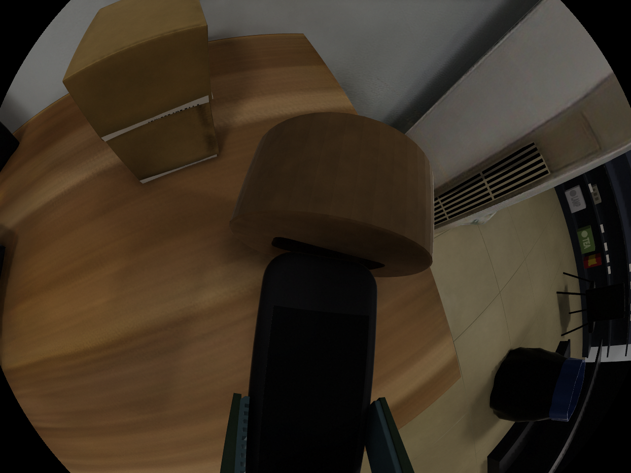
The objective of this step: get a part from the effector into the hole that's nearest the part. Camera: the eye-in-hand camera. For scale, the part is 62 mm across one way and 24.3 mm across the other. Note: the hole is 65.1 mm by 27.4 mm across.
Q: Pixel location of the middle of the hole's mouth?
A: (328, 255)

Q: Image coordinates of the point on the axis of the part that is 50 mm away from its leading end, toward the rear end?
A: (314, 350)

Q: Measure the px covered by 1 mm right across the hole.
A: 1.8

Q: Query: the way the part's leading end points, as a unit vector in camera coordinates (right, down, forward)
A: [0.09, -0.91, 0.41]

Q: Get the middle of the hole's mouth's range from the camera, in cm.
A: 13.3 cm

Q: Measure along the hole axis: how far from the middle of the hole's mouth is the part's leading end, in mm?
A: 3 mm

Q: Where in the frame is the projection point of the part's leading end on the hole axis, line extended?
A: (327, 261)

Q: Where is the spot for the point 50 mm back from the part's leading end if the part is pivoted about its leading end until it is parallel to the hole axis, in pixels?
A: (304, 348)

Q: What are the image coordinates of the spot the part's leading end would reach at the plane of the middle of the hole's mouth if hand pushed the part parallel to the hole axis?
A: (323, 254)

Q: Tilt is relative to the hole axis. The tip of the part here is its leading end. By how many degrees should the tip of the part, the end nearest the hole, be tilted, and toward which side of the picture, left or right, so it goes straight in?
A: 6° to the right

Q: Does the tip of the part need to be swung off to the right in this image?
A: Yes.

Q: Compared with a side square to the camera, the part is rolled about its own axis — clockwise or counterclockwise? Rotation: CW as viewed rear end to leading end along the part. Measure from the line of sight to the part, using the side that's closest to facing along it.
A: clockwise

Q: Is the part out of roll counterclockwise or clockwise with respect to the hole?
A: counterclockwise

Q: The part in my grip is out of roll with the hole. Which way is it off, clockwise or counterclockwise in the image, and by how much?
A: Counterclockwise, by 3°.

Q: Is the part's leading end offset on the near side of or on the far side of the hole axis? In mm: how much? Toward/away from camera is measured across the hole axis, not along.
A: Can't tell exactly from this view: somewhere between 5 mm to the near side and 6 mm to the far side. A closer look or another angle would help.

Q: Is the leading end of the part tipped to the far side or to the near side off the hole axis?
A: far side

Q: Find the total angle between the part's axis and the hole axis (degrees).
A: 9°
